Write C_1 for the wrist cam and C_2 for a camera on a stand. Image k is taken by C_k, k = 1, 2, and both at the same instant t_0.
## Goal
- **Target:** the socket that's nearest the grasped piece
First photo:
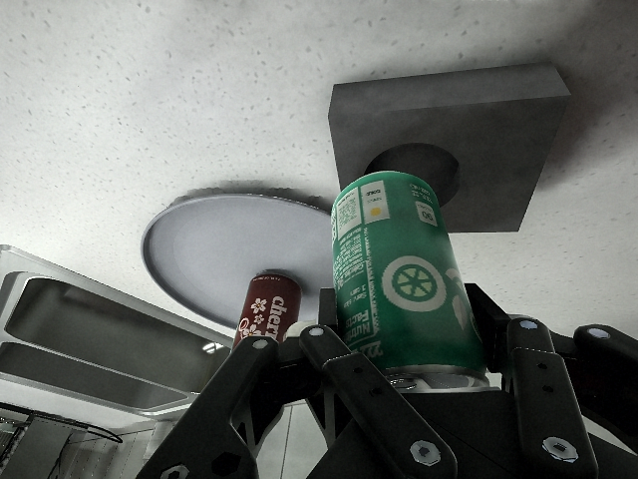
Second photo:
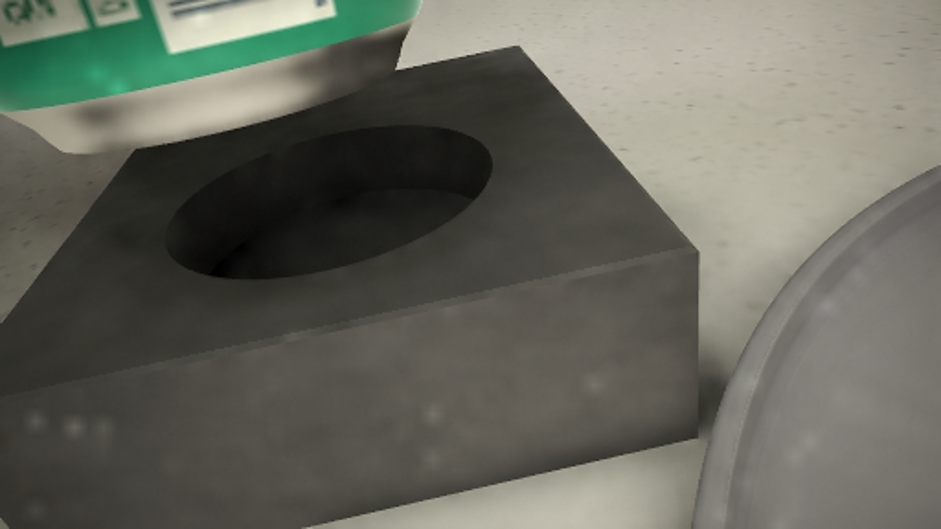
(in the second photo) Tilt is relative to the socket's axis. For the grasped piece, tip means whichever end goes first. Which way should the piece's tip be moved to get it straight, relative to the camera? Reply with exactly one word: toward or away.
away
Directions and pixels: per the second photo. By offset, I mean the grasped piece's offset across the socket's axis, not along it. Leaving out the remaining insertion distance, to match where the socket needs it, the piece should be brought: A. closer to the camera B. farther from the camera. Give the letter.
B
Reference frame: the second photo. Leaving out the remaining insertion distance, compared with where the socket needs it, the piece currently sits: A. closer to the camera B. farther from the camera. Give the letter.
A
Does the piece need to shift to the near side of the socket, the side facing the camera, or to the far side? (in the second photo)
far
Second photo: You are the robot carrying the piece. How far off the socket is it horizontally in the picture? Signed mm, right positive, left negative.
-10 mm
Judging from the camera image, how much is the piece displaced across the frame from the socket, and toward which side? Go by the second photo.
10 mm toward the left
